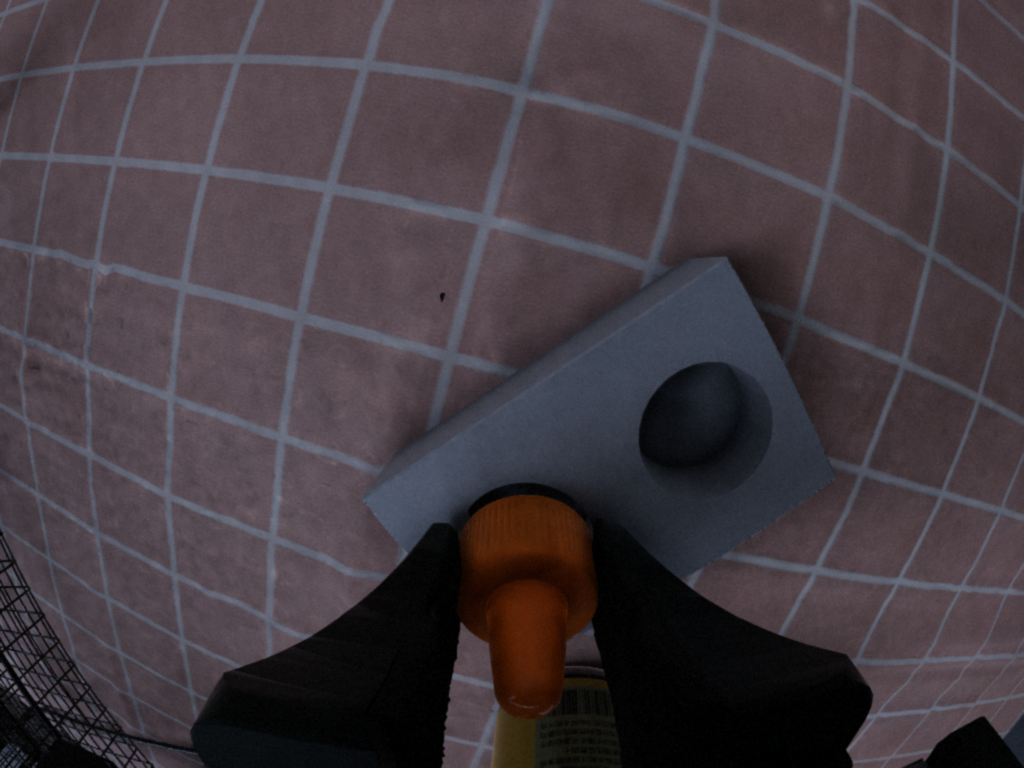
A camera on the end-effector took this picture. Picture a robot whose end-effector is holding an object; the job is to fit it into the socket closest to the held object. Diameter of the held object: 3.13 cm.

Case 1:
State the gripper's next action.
Tilt the object's tail end 4° left and 7° towards the camera, pivoting on its leading end. Then guide it straight in.
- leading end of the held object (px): (525, 549)
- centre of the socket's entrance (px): (525, 544)
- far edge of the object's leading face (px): (521, 596)
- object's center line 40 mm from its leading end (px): (530, 686)
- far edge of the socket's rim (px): (522, 599)
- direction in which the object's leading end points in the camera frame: [0.00, -0.34, 0.94]
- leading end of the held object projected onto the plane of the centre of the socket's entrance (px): (525, 544)
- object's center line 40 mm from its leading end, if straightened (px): (517, 667)
